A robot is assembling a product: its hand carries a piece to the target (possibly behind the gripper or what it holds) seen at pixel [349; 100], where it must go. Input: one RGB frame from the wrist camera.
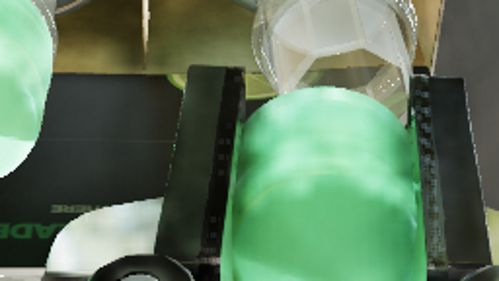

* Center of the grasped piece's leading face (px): (323, 163)
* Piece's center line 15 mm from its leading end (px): (323, 234)
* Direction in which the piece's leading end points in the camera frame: [-0.02, -0.47, 0.88]
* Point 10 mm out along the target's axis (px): (359, 142)
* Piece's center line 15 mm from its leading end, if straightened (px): (335, 236)
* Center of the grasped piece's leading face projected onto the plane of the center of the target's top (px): (316, 126)
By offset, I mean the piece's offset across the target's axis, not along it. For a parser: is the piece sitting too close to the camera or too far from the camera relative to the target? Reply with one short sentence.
It is too far from the camera.
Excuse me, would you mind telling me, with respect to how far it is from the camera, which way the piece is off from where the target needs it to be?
Too far from the camera
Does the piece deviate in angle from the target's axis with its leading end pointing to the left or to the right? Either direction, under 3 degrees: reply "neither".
Right
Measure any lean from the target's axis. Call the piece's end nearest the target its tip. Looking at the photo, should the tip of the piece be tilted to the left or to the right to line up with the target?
To the left.
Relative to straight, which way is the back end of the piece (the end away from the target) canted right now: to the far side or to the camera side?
Camera side
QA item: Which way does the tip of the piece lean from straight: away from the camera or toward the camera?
The tip leans 2.1° away from the camera.
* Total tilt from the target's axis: 6.0 degrees
